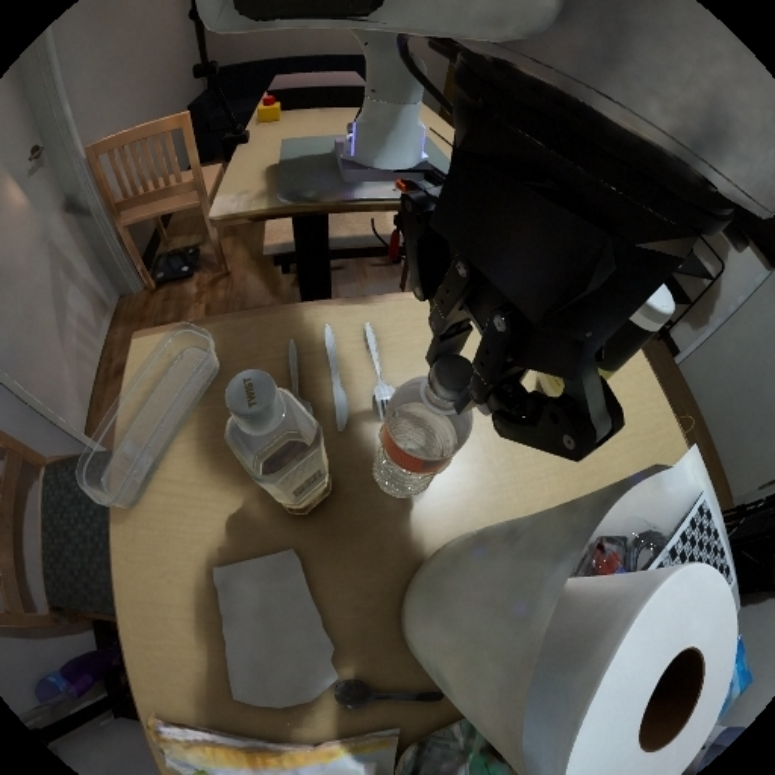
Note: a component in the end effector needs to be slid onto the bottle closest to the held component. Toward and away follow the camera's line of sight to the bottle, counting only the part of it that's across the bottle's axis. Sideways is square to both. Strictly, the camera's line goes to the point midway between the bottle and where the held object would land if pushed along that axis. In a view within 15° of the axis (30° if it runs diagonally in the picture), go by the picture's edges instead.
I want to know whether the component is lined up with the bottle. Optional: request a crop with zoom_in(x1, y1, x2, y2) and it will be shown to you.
zoom_in(390, 320, 550, 480)
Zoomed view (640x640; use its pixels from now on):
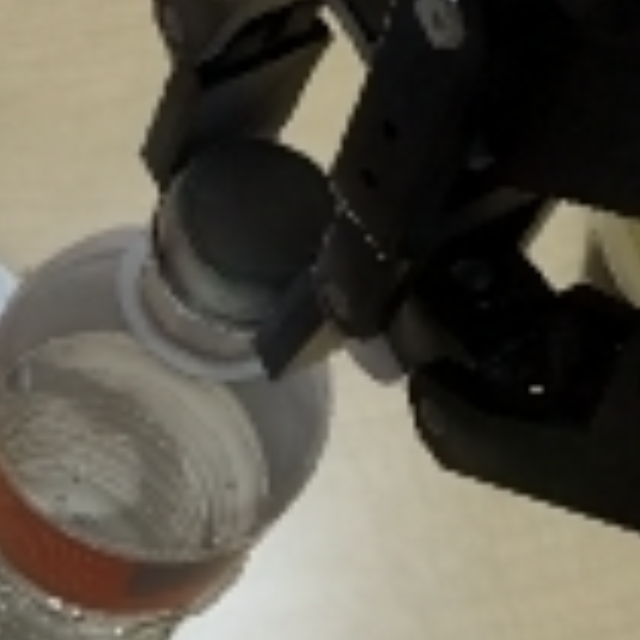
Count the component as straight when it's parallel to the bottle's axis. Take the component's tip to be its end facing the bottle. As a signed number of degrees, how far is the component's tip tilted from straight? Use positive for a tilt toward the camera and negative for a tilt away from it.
-9°
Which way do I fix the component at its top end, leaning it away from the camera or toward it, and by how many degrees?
Away from the camera, 9°
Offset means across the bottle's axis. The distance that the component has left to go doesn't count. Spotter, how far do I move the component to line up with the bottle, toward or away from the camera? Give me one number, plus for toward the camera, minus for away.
+3.0 mm
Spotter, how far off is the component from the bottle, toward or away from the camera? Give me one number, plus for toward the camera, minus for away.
-3.0 mm
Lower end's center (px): (247, 242)
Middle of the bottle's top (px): (229, 263)
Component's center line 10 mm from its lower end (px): (261, 216)
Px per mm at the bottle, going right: 6.5
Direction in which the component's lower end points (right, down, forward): [-0.03, 0.36, 0.93]
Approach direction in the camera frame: [-0.10, 0.49, 0.87]
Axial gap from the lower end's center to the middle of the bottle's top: 3.0 mm
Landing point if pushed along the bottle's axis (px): (242, 252)
